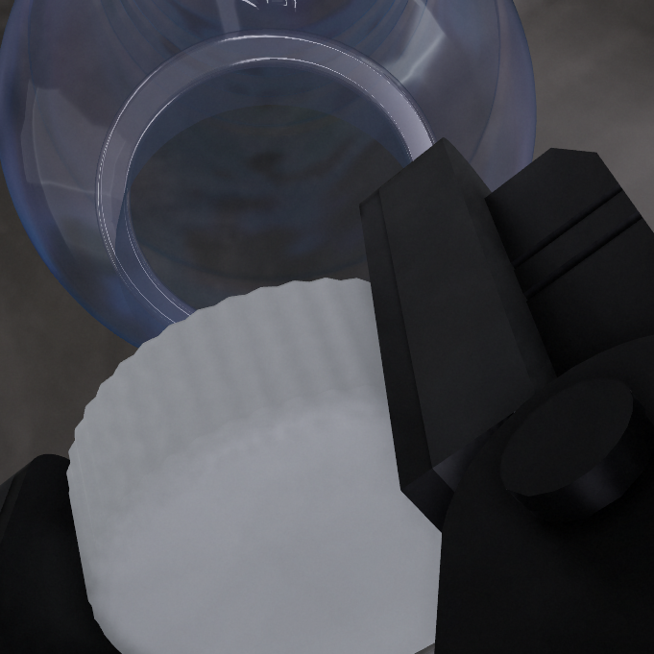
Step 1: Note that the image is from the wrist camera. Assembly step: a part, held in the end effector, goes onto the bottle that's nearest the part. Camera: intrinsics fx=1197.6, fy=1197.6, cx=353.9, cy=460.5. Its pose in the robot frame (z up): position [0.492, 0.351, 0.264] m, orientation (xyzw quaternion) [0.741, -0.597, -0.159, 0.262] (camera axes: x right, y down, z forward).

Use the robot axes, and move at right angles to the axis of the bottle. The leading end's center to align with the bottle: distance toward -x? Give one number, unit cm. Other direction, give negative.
-0.57
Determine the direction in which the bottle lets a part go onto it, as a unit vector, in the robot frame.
[0.00, 0.00, -1.00]
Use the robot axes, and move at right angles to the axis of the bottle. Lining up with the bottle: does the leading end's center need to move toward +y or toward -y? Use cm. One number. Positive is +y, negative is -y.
+0.20
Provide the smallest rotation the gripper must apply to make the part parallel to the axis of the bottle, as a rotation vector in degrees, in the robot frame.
[-14, 11, 0]
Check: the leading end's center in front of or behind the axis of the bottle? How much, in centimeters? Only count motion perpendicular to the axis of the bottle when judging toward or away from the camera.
0.60 cm behind
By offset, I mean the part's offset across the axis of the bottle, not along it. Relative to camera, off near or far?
Far
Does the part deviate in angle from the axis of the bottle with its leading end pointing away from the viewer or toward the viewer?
toward
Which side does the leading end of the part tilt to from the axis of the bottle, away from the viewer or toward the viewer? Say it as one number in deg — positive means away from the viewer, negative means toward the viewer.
-14
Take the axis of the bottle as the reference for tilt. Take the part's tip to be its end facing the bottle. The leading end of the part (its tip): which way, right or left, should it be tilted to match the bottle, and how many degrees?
Right, 11°
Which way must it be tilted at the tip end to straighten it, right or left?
right
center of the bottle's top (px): [272, 210]
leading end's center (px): [292, 449]
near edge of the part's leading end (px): [294, 277]
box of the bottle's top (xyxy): [93, 29, 447, 363]
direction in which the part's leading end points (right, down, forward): [-0.27, -0.73, 0.63]
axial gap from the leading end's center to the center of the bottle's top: 2.81 cm
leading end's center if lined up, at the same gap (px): [281, 378]
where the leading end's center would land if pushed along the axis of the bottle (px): [281, 272]
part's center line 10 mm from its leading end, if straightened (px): [297, 537]
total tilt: 18 degrees
